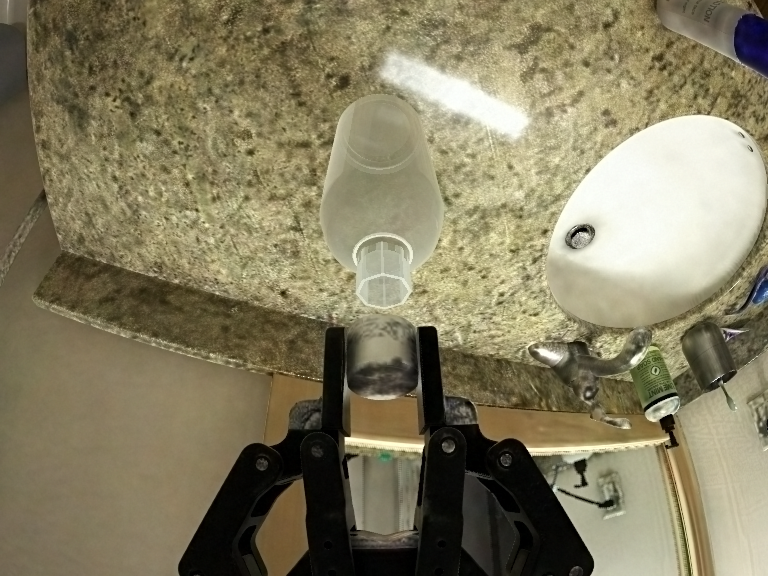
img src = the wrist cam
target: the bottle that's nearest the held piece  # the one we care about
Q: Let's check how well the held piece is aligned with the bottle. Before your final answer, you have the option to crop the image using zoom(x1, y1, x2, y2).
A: zoom(280, 230, 480, 430)
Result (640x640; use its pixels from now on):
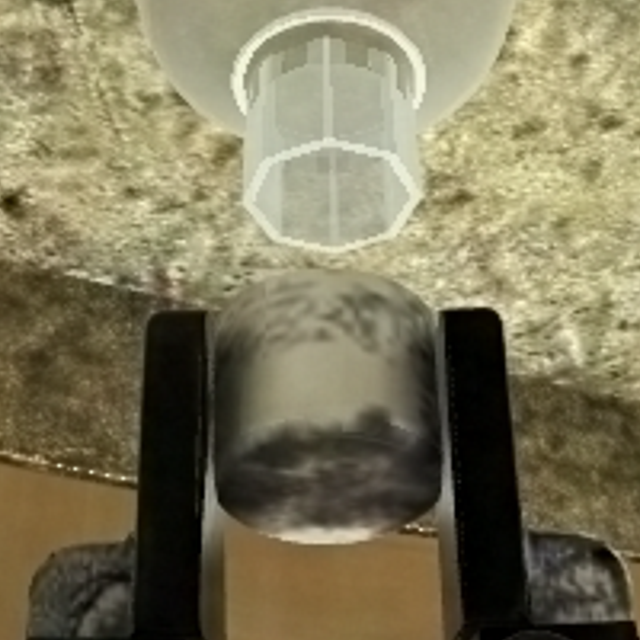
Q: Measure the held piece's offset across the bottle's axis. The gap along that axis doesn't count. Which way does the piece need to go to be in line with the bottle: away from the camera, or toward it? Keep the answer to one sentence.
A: It needs to go toward the camera.
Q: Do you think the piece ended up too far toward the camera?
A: No
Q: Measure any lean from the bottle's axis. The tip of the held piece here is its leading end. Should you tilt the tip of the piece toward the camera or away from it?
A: toward
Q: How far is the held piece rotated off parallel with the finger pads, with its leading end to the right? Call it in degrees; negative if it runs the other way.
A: 0
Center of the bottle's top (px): (331, 200)
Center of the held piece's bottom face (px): (325, 342)
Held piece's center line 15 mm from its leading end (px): (327, 442)
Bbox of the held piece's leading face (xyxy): [212, 267, 438, 407]
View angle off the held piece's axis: 52°
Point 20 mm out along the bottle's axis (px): (333, 327)
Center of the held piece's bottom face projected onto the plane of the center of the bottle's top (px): (324, 241)
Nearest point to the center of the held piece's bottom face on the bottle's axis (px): (333, 303)
